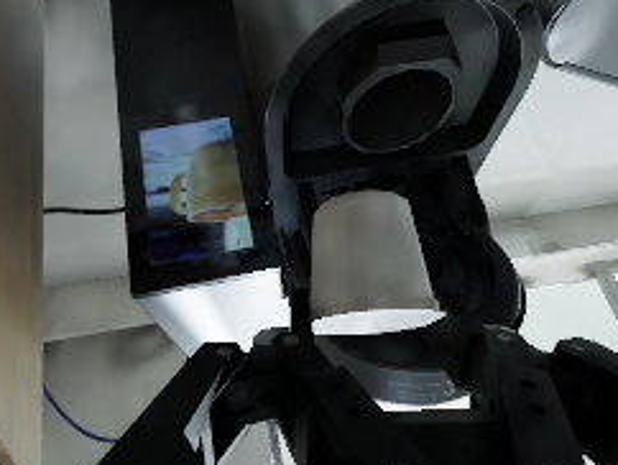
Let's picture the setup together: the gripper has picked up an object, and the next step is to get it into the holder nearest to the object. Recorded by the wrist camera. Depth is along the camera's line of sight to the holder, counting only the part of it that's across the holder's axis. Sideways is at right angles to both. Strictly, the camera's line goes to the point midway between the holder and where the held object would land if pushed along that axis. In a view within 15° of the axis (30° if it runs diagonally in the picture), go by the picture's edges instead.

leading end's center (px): (360, 211)
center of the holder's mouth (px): (399, 113)
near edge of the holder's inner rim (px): (389, 74)
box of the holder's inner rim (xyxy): [347, 67, 451, 149]
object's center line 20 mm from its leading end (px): (366, 260)
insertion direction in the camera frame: [-0.21, -0.91, 0.37]
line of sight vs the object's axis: 66.7°
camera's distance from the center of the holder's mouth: 21.1 cm
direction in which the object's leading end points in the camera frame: [-0.07, -0.97, 0.23]
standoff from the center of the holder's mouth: 46.2 mm
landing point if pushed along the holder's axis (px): (332, 120)
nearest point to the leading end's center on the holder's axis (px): (433, 200)
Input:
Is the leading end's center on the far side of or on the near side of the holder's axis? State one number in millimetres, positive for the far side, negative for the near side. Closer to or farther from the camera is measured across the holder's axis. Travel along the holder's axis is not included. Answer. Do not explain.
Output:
-13.2
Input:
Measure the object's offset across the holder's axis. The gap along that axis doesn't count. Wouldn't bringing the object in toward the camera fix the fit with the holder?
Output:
No
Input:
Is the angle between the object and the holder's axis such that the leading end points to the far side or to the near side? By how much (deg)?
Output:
5.2° to the near side
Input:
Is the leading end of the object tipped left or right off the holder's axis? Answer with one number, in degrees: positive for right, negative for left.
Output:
10.8
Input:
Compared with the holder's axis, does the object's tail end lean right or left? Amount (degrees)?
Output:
10.8° left
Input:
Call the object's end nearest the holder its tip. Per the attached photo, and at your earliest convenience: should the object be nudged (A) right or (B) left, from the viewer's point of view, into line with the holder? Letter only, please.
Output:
A
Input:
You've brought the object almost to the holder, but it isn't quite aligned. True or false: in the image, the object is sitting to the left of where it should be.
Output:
True
